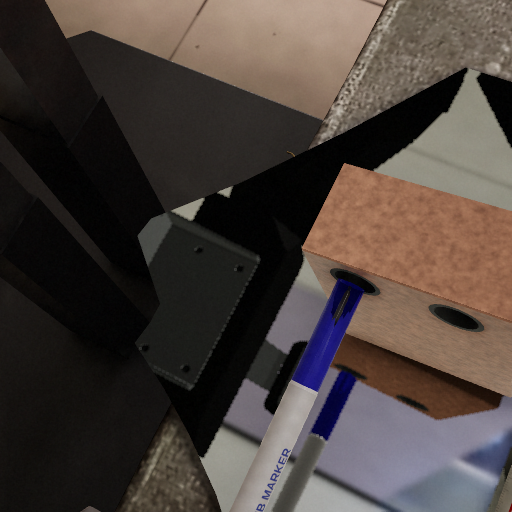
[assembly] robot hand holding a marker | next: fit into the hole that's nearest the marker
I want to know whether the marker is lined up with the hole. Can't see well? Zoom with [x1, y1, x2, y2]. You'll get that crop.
[280, 250, 430, 400]
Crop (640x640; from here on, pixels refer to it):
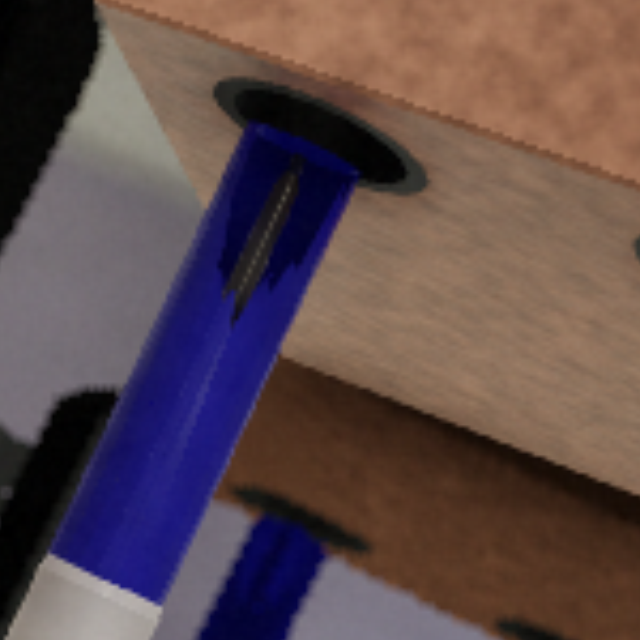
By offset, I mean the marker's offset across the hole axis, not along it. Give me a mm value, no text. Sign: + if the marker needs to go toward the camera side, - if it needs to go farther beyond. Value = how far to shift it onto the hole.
-2.2
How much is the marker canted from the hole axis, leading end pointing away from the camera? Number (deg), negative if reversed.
-8
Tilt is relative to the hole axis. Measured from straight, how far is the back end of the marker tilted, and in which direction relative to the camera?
8°, away from the camera
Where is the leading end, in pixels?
[303, 149]
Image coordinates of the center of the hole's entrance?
[319, 137]
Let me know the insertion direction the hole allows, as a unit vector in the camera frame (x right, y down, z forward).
[0.44, -0.86, 0.27]
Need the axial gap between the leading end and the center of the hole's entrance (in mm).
2.2 mm
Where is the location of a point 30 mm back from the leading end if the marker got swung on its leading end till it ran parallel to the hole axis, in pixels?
[148, 478]
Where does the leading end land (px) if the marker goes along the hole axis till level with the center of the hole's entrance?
[314, 125]
